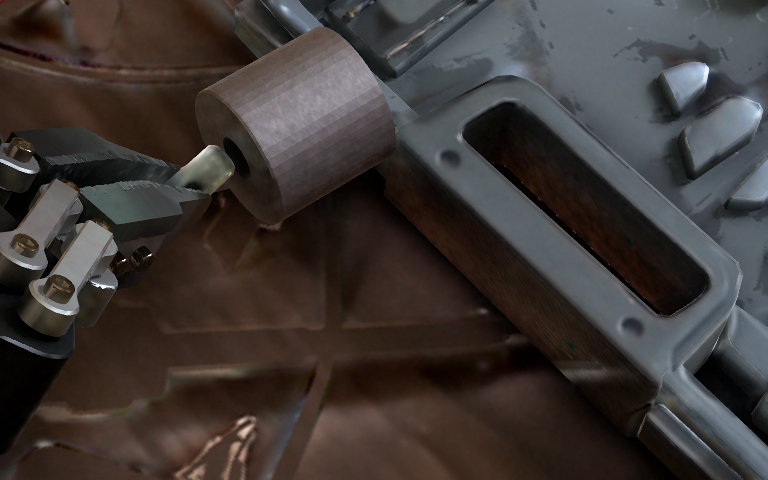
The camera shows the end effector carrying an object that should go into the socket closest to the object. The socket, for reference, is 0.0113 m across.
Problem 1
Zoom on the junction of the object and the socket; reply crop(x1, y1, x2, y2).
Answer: crop(140, 80, 270, 210)
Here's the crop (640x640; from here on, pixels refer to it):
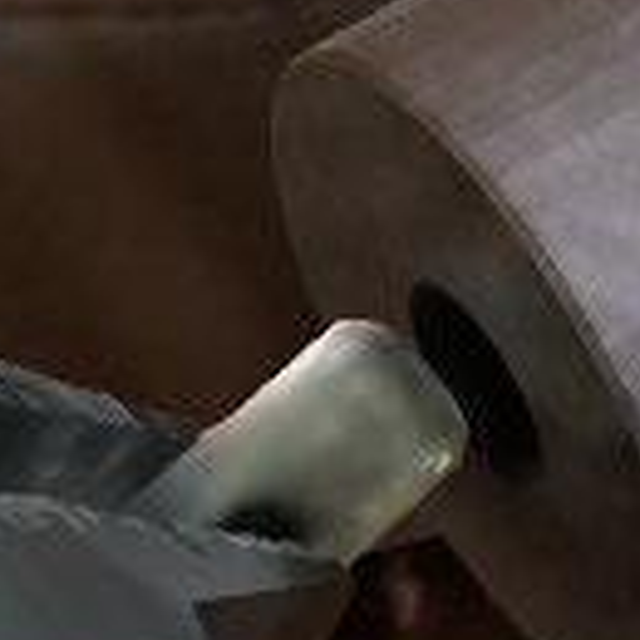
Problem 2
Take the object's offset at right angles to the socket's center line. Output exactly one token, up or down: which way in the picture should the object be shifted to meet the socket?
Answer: down
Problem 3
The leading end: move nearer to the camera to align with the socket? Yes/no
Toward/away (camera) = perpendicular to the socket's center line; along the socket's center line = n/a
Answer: yes
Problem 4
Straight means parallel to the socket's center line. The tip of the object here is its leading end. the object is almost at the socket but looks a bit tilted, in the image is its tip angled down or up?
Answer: its tip is angled up.
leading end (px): [410, 382]
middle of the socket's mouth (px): [476, 388]
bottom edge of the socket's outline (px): [537, 492]
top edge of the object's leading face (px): [349, 311]
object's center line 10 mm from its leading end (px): [260, 516]
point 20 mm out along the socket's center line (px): [124, 590]
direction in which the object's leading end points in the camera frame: [0.68, -0.65, 0.34]
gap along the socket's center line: 2.0 mm
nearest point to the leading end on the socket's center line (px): [442, 407]
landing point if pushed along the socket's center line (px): [444, 362]
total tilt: 11 degrees
